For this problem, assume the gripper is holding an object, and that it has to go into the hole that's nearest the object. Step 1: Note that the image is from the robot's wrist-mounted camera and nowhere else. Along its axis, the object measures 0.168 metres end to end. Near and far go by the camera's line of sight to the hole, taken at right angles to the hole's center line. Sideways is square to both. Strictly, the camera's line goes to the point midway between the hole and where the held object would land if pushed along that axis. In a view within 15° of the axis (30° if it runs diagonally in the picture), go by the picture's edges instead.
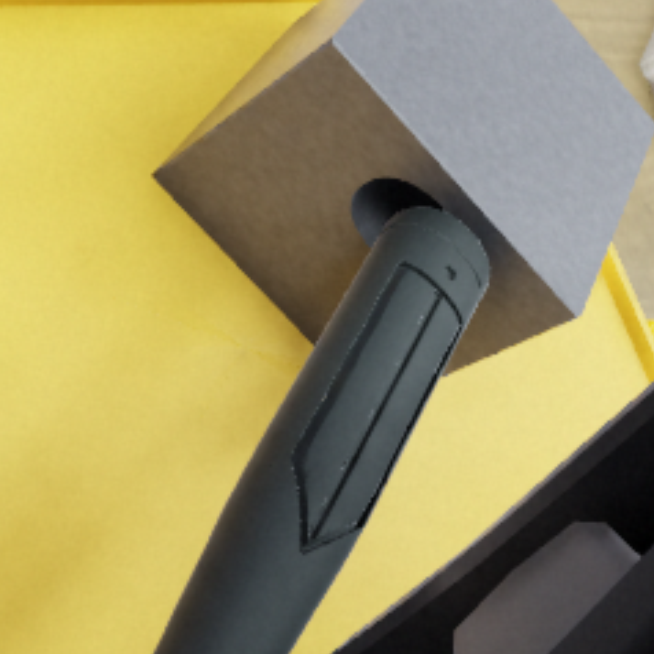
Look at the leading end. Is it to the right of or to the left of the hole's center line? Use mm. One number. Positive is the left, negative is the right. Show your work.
Leading end at (441, 245), hole at (409, 232)
Gap along the axis ≈ 0.8 mm
Pushed straight in, it lands at (443, 242)
Its miss has a component of 35.1 px to the right
Scale that way ≈ 6.34 px/mm
Offset = 35.1 / 6.34 = 5.5 mm
Answer: -5.5

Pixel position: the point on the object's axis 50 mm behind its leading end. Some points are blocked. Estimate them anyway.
(310, 483)

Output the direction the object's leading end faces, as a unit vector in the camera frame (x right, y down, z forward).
[0.37, -0.55, 0.75]

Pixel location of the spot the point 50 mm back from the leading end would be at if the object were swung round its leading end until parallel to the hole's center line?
(306, 482)

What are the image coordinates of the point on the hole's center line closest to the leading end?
(407, 235)

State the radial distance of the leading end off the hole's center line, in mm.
5.8 mm
